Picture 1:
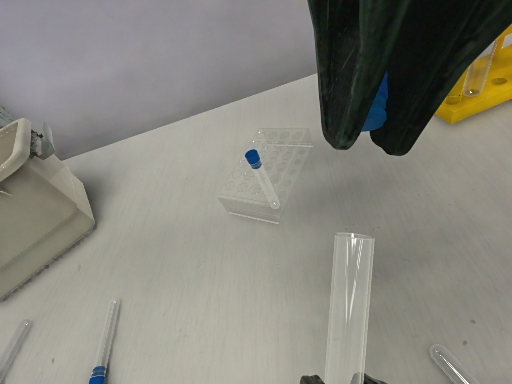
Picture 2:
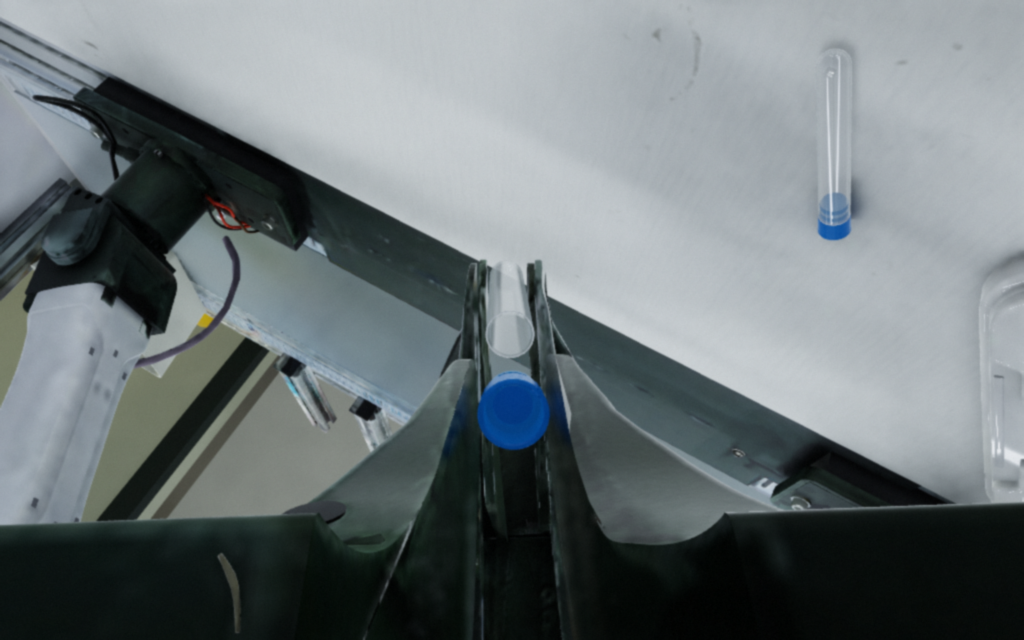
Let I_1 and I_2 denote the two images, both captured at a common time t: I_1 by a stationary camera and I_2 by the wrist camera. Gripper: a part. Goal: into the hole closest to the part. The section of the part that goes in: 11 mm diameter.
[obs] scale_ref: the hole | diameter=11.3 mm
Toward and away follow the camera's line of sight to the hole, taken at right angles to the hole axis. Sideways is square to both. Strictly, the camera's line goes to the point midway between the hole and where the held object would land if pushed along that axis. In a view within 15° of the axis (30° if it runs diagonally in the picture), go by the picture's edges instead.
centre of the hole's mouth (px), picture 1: [354, 235]
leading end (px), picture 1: [367, 125]
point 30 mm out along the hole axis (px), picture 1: [361, 143]
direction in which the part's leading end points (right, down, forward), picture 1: [-0.05, 0.98, -0.18]
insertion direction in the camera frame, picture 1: [-0.08, 1.00, -0.02]
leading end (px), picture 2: [512, 396]
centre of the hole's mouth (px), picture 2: [510, 334]
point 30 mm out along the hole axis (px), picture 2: [512, 374]
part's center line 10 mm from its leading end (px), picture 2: [513, 406]
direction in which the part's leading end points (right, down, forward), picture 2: [-0.01, -0.09, 1.00]
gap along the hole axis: 35.2 mm
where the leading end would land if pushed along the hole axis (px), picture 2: [509, 345]
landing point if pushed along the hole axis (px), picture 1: [358, 236]
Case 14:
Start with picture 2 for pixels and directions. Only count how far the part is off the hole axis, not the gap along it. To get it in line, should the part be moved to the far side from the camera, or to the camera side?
To the camera side, 2.8 mm.
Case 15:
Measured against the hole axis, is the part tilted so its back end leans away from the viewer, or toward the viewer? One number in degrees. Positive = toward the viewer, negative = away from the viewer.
10
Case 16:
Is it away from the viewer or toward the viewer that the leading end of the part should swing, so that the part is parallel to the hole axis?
toward
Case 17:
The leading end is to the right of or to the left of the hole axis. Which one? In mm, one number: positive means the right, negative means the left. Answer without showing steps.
-0.3
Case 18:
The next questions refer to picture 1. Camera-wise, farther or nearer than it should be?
Nearer
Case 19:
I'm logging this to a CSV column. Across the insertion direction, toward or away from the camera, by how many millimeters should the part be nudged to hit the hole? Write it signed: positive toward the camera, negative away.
-2.5
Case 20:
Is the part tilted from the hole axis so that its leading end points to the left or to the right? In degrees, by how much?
6° right
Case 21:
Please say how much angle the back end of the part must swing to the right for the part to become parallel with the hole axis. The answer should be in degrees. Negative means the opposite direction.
6
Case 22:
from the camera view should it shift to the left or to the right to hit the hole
to the left
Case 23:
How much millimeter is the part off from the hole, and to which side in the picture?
1.3 mm to the right
